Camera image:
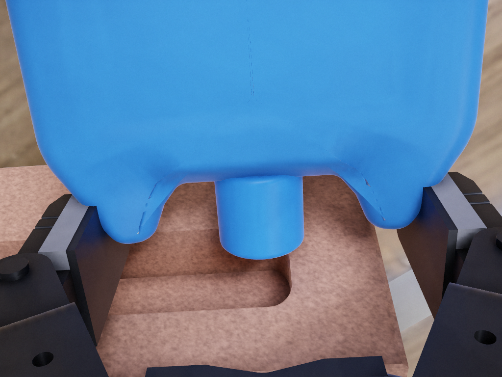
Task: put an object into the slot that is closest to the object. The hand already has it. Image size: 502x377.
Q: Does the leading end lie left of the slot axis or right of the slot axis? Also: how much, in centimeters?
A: Right, 3.31 cm

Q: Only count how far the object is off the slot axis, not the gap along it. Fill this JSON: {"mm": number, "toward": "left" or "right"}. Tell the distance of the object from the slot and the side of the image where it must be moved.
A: {"mm": 33.1, "toward": "left"}

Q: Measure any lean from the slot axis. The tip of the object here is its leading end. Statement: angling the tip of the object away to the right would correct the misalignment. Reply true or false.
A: true

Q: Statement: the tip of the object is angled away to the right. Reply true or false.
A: false

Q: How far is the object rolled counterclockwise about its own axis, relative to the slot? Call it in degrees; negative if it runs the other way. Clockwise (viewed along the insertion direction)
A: 0

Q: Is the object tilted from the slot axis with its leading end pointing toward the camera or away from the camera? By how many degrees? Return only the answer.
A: Toward, 18°
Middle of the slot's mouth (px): [124, 271]
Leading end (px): [262, 240]
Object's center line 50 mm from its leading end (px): [249, 14]
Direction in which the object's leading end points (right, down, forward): [0.06, 0.92, 0.40]
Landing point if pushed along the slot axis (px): [264, 265]
